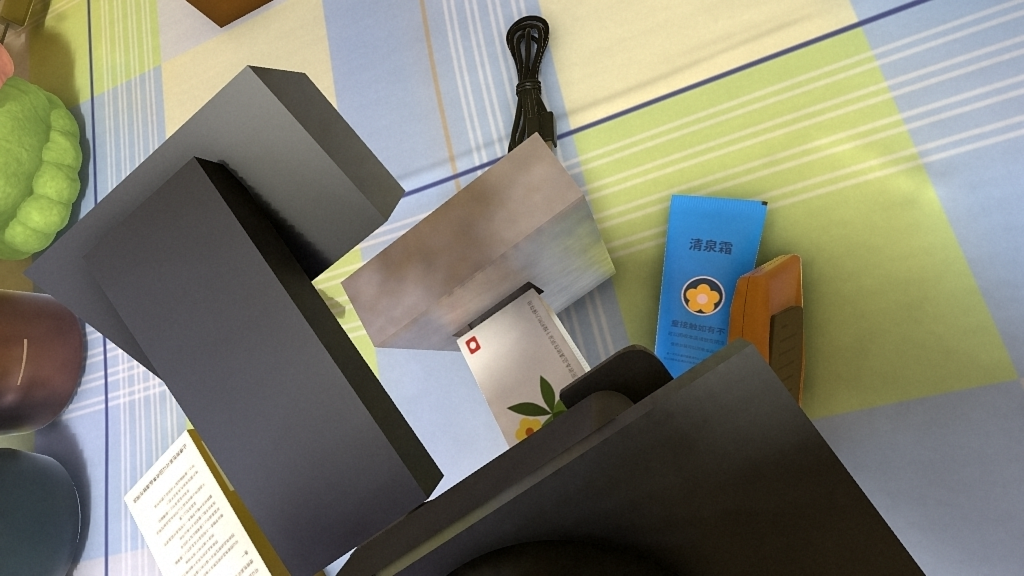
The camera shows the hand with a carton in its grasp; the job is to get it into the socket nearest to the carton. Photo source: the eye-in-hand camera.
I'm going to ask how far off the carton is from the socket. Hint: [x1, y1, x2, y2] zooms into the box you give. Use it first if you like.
[400, 220, 600, 420]
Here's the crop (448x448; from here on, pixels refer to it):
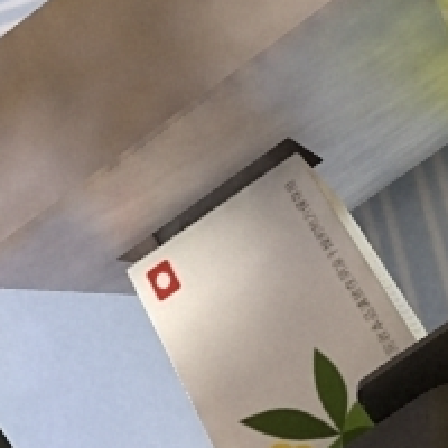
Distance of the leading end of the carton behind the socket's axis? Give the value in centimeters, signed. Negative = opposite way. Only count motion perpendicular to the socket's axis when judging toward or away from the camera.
-0.01
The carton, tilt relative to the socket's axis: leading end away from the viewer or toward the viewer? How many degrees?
13 deg away
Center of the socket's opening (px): [225, 207]
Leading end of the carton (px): [238, 233]
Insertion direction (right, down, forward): [-0.52, -0.81, 0.28]
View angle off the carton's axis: 64 deg
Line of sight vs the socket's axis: 76 deg
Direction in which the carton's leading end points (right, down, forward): [-0.45, -0.75, 0.49]
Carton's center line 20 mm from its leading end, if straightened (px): [297, 326]
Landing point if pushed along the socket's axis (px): [223, 208]
